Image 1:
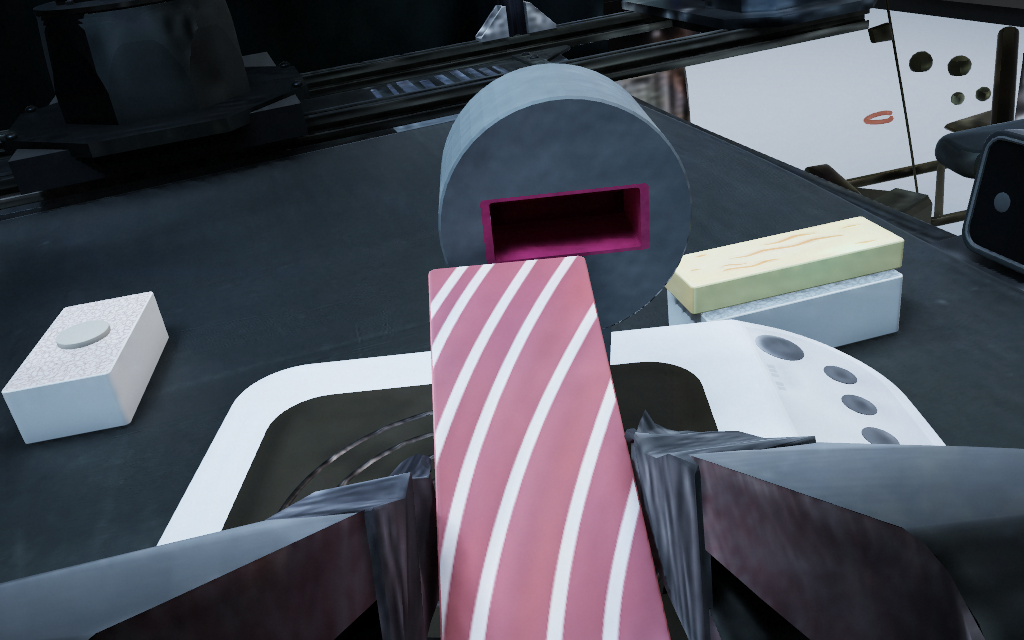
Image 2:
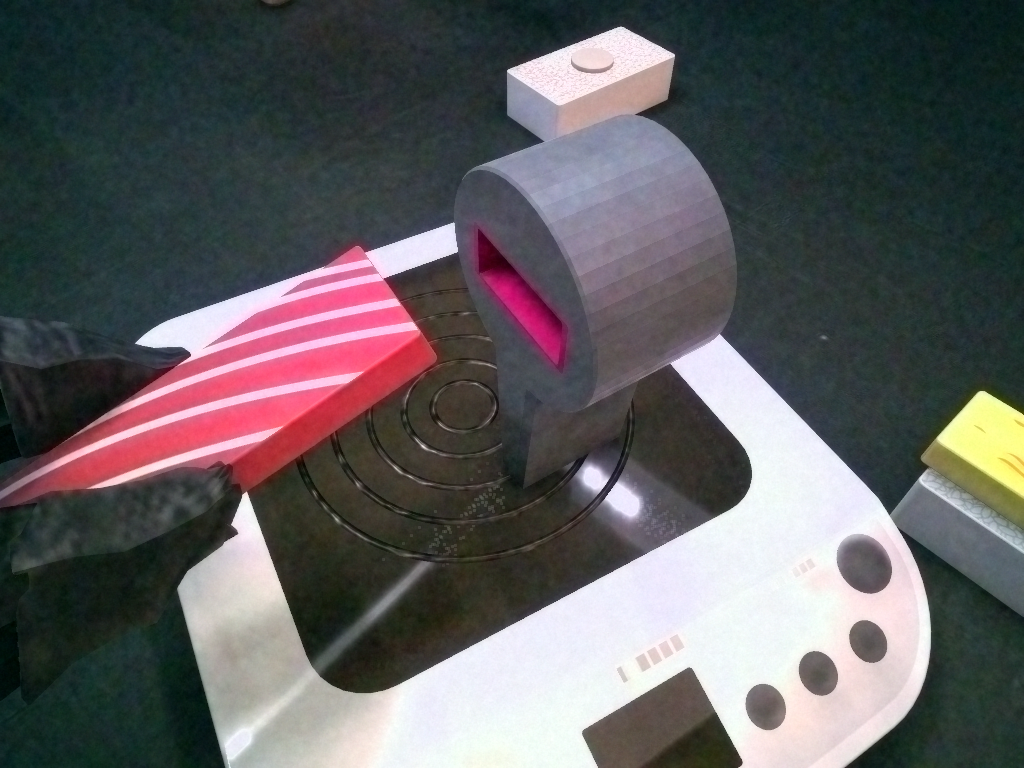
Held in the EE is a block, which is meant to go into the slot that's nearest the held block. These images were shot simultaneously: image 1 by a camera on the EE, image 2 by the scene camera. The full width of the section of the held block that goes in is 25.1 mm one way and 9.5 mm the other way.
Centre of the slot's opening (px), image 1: x=566, y=225
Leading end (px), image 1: x=507, y=282
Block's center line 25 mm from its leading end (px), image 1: x=522, y=396
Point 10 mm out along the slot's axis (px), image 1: x=573, y=245
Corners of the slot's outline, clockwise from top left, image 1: x=488, y=203, x=639, y=187, x=641, y=246, x=495, y=262
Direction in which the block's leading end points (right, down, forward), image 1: [-0.09, -0.68, 0.72]
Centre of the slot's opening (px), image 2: x=517, y=296
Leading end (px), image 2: x=399, y=299
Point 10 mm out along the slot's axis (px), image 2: x=468, y=317
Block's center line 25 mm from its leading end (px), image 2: x=281, y=379
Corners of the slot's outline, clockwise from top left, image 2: x=477, y=227, x=562, y=323, x=557, y=367, x=478, y=273
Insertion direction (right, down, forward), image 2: [0.85, -0.41, 0.34]
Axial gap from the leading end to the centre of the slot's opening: 17 mm
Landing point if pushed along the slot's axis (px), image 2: x=483, y=264
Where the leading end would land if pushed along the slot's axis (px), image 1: x=502, y=242

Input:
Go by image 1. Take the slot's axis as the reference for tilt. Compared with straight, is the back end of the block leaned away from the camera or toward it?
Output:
Away from the camera

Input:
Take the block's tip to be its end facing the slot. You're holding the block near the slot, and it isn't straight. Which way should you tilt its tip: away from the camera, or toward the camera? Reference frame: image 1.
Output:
away

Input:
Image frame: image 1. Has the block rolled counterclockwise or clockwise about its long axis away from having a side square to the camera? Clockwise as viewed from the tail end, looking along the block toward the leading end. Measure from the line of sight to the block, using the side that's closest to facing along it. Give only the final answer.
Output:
Clockwise

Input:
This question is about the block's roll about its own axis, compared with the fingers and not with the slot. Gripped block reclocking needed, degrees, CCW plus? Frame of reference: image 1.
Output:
+3°

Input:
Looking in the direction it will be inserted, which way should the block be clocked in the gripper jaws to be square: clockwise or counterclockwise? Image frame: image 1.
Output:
Counterclockwise

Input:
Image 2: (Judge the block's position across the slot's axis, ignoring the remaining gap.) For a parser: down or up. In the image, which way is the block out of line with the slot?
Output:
up

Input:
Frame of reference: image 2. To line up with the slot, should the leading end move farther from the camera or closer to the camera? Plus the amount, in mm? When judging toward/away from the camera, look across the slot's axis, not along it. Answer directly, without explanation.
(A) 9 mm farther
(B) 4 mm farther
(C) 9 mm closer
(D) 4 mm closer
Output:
C

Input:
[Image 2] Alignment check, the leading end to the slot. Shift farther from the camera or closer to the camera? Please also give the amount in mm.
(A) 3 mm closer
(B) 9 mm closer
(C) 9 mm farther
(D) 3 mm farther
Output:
B
